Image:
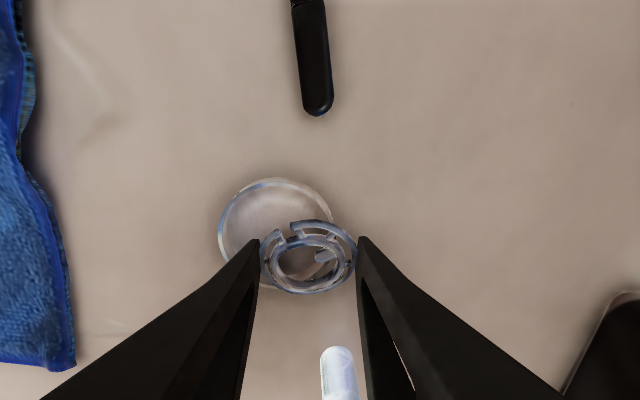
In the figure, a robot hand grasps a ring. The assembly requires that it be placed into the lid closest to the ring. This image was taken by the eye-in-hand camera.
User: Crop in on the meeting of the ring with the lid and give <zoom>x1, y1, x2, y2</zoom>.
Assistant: <zoom>210, 80, 520, 390</zoom>
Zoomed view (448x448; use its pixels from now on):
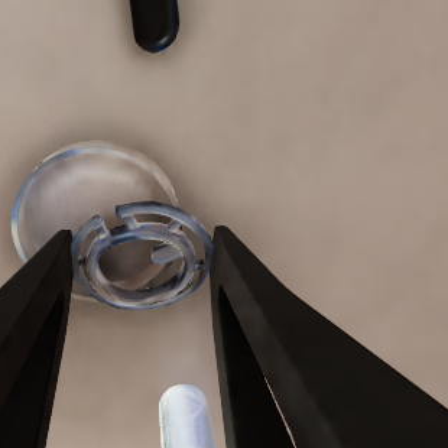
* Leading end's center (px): [139, 256]
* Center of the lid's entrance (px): [97, 229]
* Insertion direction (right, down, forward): [-0.03, -0.32, 0.95]
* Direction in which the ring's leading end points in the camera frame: [-0.01, -0.58, 0.82]
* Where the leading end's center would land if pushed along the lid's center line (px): [139, 243]

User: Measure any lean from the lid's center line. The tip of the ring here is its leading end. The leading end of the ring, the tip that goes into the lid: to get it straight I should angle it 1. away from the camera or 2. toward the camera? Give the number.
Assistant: 1

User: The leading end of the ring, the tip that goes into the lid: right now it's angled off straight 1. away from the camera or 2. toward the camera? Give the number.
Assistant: 2

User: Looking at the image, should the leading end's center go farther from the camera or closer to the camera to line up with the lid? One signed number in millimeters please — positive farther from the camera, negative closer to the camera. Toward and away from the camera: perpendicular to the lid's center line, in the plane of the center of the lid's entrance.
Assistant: -2.8

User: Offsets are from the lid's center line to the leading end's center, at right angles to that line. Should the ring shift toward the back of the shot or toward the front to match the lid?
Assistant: Toward the front
